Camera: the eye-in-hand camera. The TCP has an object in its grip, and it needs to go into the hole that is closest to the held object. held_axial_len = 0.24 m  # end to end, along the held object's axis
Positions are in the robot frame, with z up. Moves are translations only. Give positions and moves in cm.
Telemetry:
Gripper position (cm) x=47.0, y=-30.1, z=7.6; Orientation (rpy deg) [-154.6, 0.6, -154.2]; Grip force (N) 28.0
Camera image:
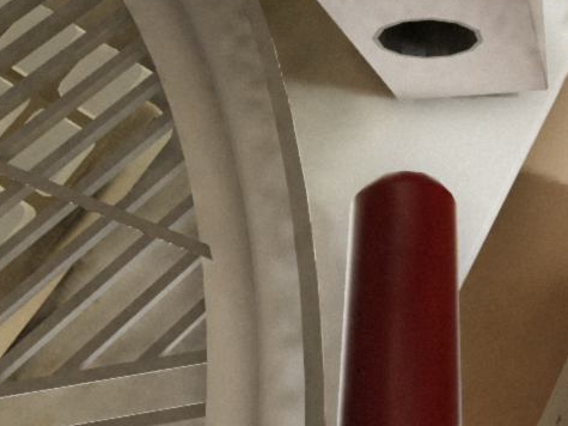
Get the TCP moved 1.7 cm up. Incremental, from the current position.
x=0.0, y=0.0, z=1.7
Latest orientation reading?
[-154.6, 0.6, -154.2]
